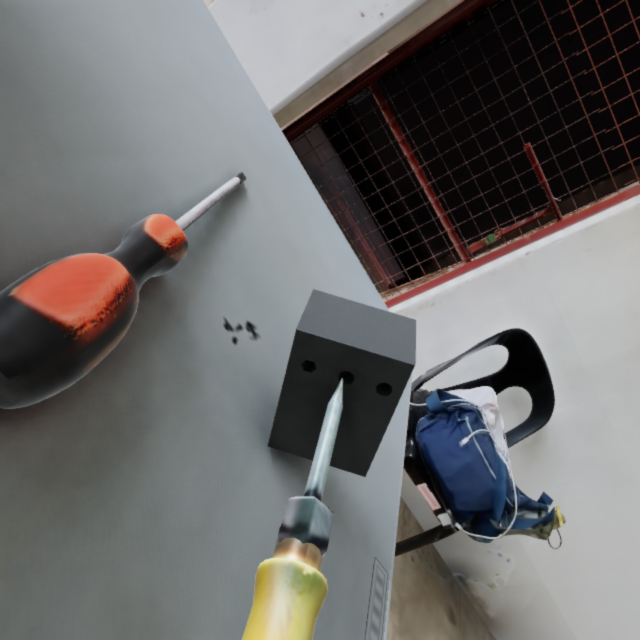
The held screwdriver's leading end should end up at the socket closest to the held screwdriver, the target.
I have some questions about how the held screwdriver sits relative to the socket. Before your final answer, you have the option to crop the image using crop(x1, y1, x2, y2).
crop(310, 340, 410, 440)
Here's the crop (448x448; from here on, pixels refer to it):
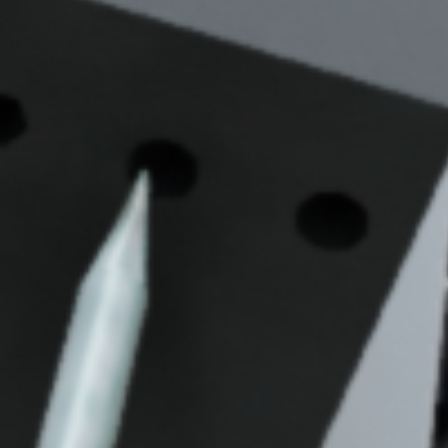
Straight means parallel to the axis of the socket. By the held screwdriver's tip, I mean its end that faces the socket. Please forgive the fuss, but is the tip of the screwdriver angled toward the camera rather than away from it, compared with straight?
Yes
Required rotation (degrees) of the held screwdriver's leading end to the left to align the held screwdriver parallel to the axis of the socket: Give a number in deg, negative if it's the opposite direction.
1
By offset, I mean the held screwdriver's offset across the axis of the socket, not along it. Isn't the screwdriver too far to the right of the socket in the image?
No
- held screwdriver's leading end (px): [139, 190]
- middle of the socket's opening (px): [162, 169]
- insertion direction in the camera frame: [0.19, -0.51, 0.84]
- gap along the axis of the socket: 3.4 mm
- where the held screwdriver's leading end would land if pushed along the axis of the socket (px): [144, 167]
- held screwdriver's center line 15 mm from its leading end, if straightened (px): [113, 302]
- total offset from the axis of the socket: 1.6 mm
